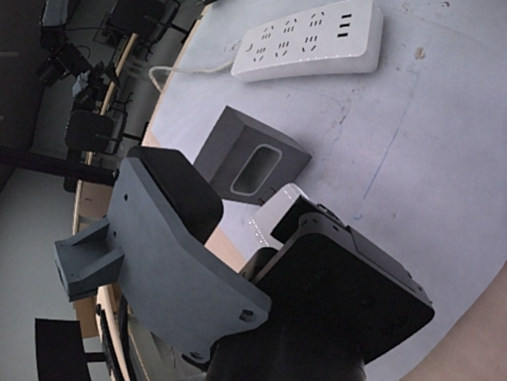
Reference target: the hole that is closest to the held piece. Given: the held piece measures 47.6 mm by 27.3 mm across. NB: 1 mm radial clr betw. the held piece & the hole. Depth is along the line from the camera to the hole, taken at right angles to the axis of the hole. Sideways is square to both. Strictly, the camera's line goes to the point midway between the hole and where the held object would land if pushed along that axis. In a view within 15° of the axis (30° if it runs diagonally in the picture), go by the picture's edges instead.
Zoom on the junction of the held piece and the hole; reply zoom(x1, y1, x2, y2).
zoom(200, 100, 340, 240)
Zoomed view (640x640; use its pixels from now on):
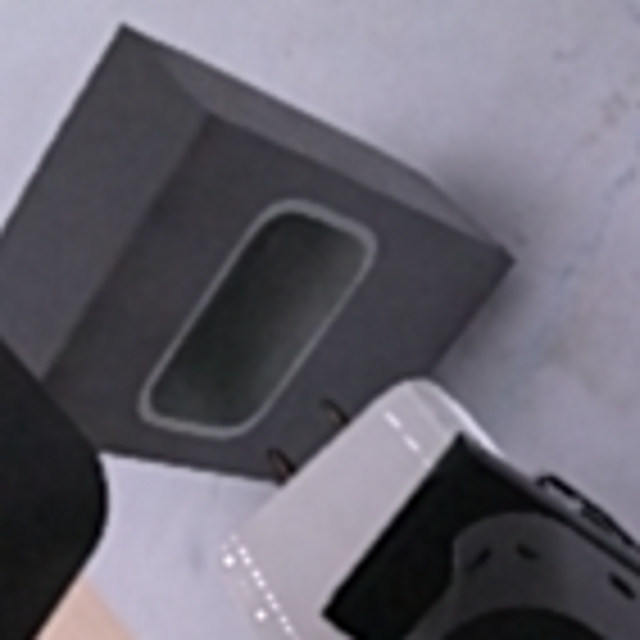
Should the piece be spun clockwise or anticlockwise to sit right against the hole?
anticlockwise
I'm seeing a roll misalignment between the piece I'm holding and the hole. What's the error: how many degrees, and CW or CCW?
15° CW
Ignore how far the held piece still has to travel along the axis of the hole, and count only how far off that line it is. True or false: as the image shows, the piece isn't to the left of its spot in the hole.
False
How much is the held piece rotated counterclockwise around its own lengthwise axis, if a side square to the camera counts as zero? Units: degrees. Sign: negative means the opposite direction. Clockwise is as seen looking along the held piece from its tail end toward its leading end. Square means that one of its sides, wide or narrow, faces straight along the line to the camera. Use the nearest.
14
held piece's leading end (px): (300, 426)
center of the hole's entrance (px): (258, 327)
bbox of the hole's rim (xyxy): [148, 211, 366, 428]
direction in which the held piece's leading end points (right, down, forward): [-0.42, -0.64, 0.64]
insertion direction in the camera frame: [-0.44, -0.64, 0.63]
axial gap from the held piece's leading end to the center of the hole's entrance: 25.6 mm
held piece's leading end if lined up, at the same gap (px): (323, 412)
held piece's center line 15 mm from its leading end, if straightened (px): (342, 484)
